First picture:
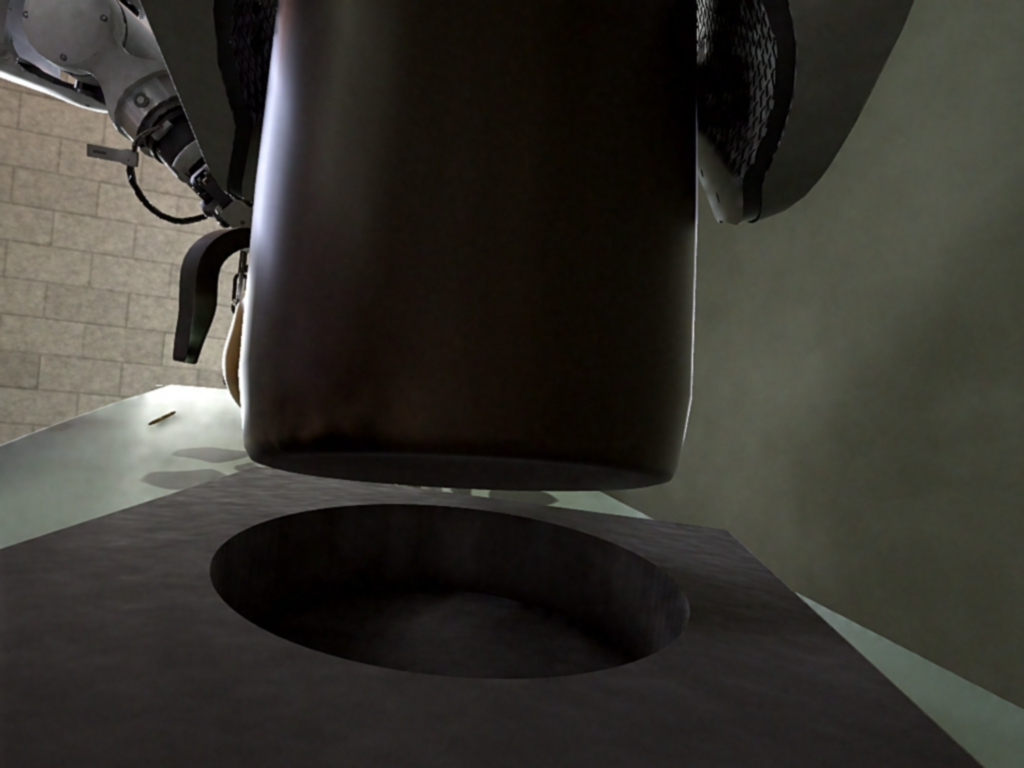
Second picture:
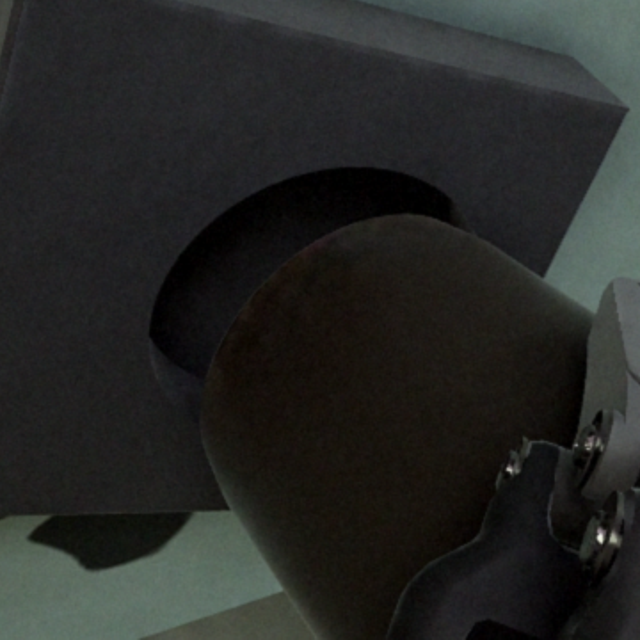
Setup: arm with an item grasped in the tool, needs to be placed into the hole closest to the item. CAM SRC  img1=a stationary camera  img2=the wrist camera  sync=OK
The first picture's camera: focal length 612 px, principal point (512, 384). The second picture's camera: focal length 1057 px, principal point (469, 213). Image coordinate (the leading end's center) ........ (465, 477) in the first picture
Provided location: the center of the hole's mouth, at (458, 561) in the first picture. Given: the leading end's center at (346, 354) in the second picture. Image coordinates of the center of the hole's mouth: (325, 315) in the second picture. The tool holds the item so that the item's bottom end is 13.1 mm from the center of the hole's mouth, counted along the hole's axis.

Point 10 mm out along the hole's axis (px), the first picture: (465, 497)
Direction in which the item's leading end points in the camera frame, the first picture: [-0.04, 0.97, -0.23]
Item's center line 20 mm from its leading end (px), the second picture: (407, 415)
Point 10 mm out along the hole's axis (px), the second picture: (341, 346)
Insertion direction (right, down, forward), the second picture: [-0.40, -0.54, 0.75]
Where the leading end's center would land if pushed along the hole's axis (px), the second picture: (326, 313)
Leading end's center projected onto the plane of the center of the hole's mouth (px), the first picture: (455, 560)

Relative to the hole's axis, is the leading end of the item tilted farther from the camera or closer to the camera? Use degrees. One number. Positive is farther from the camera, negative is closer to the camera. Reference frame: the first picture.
-15

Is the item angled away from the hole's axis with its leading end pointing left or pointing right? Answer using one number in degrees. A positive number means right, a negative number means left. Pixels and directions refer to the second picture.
-15

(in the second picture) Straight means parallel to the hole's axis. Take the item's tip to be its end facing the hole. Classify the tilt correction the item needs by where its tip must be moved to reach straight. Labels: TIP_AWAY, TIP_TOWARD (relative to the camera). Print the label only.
TIP_AWAY

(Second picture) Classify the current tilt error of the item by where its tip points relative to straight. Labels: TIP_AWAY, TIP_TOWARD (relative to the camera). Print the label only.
TIP_TOWARD
